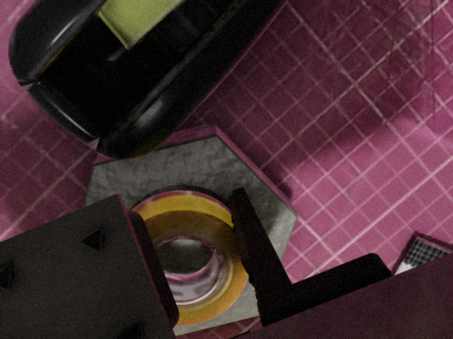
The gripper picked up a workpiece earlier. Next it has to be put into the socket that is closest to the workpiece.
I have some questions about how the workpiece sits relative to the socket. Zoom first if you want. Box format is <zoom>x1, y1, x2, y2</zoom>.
<zoom>40, 79, 300, 339</zoom>
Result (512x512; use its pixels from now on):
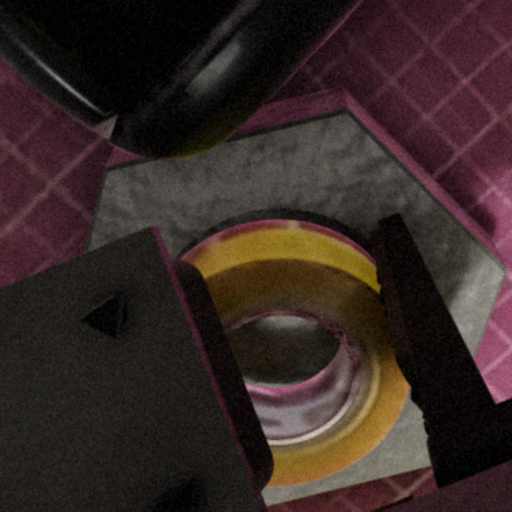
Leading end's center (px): [275, 330]
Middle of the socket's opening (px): [280, 327]
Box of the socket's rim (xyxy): [152, 208, 406, 436]
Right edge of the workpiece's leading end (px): [398, 325]
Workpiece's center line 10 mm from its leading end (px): [278, 360]
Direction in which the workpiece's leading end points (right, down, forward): [-0.12, -0.39, 0.91]
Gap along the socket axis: 5.3 mm
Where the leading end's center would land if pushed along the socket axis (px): [275, 317]

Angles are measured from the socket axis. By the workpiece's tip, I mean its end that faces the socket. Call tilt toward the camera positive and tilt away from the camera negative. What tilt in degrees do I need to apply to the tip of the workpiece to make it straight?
-4°

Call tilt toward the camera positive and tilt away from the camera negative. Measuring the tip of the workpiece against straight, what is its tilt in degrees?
+4°

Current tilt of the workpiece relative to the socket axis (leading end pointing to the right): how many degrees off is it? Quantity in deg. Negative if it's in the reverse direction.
-2

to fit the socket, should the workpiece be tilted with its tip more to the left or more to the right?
right

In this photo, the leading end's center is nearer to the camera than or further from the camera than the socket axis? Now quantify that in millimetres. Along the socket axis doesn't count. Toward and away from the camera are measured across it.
Nearer, 2.1 mm

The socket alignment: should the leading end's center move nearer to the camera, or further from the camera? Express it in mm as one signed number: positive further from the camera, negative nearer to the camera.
2.1

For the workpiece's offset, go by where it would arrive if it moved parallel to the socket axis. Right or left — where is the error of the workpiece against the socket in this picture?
Left

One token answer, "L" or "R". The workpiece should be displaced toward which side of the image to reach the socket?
R
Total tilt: 5°
